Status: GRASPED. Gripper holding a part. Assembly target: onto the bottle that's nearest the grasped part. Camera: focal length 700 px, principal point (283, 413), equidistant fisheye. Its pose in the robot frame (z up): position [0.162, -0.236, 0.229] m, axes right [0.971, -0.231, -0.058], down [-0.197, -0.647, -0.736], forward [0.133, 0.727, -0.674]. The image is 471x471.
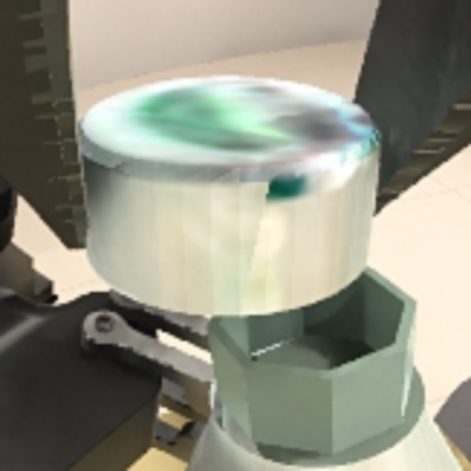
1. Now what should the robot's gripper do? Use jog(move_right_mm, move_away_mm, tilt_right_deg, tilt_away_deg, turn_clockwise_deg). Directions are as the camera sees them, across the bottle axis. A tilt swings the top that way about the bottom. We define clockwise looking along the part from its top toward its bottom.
jog(9.0, 1.6, -6, 0, 0)
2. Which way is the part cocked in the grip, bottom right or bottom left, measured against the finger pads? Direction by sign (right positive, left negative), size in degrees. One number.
0
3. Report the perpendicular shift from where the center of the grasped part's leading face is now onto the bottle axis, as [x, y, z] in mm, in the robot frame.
[9.1, 0.0, 0.0]
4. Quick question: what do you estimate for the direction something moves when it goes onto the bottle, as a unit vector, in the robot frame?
[0.00, 0.00, -1.00]
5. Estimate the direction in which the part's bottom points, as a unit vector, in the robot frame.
[-0.10, 0.02, -0.99]
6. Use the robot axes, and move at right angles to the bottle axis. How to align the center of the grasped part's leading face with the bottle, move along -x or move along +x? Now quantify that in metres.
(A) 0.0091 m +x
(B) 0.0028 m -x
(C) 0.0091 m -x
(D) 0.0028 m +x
A
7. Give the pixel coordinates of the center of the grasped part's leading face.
(227, 241)
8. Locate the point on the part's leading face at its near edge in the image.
(225, 322)
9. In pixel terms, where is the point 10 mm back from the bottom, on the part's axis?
(227, 154)
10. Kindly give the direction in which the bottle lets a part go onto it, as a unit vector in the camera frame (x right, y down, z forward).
[0.06, 0.74, 0.67]
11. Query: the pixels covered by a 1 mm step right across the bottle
8.5
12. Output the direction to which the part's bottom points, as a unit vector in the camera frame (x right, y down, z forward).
[-0.04, 0.74, 0.67]
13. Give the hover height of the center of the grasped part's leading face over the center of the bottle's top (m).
0.0112
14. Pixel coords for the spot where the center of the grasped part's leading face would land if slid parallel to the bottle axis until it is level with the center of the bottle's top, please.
(237, 325)
